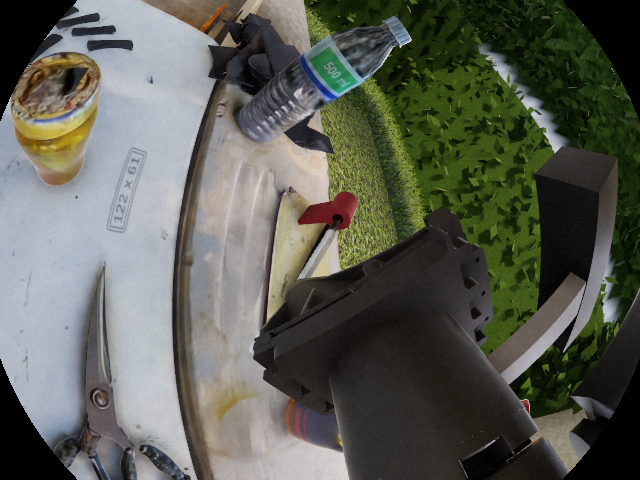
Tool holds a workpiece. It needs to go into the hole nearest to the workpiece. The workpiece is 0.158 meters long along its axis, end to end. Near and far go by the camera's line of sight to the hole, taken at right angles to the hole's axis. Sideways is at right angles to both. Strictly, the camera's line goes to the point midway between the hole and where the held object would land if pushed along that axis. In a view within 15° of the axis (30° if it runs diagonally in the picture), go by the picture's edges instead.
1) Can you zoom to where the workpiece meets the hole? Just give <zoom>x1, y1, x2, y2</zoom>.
<zoom>320, 170, 420, 270</zoom>
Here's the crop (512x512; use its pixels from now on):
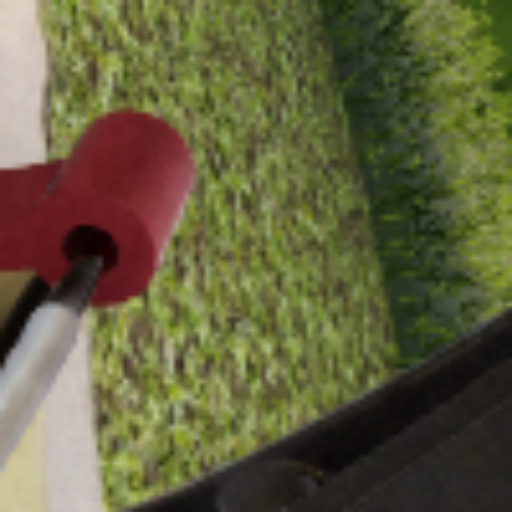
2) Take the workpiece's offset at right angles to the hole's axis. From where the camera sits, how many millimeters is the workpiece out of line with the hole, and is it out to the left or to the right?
1.8 mm, to the right
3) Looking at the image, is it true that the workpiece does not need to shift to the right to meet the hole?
Yes
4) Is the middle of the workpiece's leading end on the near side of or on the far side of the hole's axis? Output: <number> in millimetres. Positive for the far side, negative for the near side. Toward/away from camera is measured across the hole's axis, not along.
0.3
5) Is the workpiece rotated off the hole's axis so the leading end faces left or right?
right
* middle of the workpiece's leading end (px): x=94, y=260
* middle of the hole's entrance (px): x=89, y=250
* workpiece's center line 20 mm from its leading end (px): x=60, y=315
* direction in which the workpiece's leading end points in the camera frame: [0.39, -0.60, 0.70]
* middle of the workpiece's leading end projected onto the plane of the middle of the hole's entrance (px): x=96, y=255
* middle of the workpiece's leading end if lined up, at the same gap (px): x=87, y=255
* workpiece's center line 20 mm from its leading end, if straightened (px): x=65, y=315
